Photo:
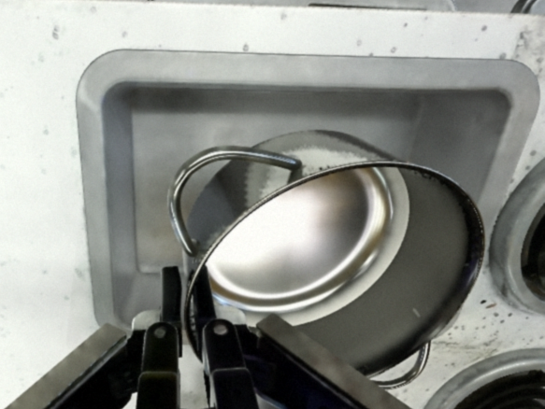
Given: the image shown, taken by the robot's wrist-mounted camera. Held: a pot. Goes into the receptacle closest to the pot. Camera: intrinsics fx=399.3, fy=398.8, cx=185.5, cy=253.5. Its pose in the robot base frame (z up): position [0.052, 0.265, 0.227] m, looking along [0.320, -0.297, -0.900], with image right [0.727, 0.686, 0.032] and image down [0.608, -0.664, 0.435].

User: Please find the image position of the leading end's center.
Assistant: x=286, y=230
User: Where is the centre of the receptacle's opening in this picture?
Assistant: x=292, y=224
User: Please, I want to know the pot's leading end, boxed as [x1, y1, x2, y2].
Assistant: [193, 138, 379, 301]
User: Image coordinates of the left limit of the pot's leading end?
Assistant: x=193, y=236
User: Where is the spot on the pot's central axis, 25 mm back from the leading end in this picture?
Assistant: x=303, y=256
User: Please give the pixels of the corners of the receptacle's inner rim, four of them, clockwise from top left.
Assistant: x=98, y=80, x=518, y=89, x=433, y=329, x=115, y=330
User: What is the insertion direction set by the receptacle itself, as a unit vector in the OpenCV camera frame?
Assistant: [-0.03, -0.44, 0.90]
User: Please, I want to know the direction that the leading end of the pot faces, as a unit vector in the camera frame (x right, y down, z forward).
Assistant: [-0.12, -0.56, 0.82]
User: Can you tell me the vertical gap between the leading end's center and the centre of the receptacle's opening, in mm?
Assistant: 24
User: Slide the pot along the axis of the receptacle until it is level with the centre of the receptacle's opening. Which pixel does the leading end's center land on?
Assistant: x=276, y=215
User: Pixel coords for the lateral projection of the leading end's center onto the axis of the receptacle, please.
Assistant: x=304, y=240
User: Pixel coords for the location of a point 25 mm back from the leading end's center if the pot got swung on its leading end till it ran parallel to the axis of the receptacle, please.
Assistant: x=300, y=249
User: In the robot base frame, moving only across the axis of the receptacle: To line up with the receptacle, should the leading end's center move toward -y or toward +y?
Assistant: +y
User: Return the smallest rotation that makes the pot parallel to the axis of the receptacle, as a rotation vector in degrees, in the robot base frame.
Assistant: [-3, -10, 0]
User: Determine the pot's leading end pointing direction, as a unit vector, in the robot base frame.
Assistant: [-0.17, 0.05, -0.98]
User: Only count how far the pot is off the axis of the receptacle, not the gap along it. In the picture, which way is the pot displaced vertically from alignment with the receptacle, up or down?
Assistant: Up
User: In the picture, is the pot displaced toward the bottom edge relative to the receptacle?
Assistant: No
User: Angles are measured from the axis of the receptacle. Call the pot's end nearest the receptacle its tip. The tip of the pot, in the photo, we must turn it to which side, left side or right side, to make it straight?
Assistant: right
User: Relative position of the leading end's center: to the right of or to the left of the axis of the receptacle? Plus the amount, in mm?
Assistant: 10 mm left
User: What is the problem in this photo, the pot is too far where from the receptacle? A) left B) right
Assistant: A
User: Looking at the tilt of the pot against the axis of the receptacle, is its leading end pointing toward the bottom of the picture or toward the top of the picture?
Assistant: up
